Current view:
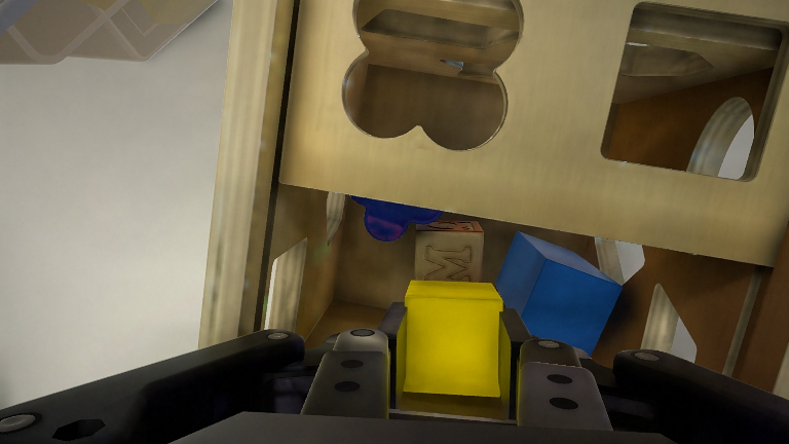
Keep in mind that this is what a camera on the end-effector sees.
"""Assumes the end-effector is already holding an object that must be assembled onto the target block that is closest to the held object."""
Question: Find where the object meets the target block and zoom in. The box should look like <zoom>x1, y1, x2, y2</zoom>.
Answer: <zoom>330, 120, 580, 370</zoom>
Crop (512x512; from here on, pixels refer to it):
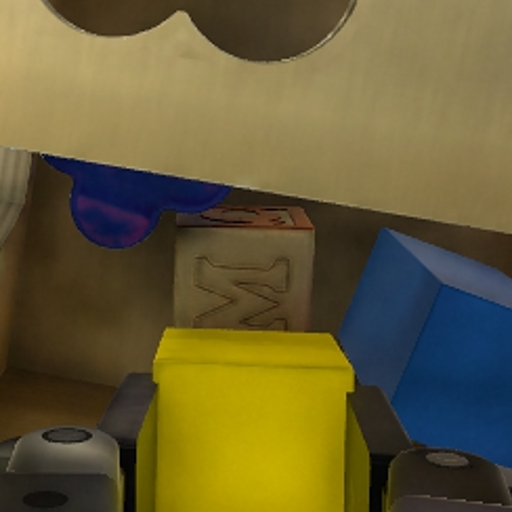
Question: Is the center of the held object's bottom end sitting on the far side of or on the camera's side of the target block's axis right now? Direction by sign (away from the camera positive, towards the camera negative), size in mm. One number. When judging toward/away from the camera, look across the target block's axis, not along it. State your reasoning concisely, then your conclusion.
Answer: Leading end at [245, 412], target block at [242, 296]
Gap along the axis ≈ 34.7 mm
Pushed straight on, it lands at [239, 354]
Its miss has a component of 56.9 px away from the camera
Scale that way ≈ 4.51 px/mm
Offset = 56.9 / 4.51 = 12.6 mm
=> +12.6
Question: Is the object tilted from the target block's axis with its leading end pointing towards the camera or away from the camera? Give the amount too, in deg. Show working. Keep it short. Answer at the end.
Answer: Leading end at [245, 412]
20 mm back along its center line: [248, 444]
If it were straight, that would be at [250, 458]
The difference has a component of 13.3 px towards the camera
At about 5.97 px/mm, that's 13.3 / 5.97 = 2.2 mm
Its rear end leans asin(2.2 / 20) = 6° that way, so its leading end points away from the camera
=> 6 degrees away
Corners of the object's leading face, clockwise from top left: [164, 326], [331, 333], [326, 499], [161, 490]
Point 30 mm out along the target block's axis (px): [248, 336]
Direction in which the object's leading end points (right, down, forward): [0.10, -0.04, 0.99]
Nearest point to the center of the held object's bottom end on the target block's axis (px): [249, 344]
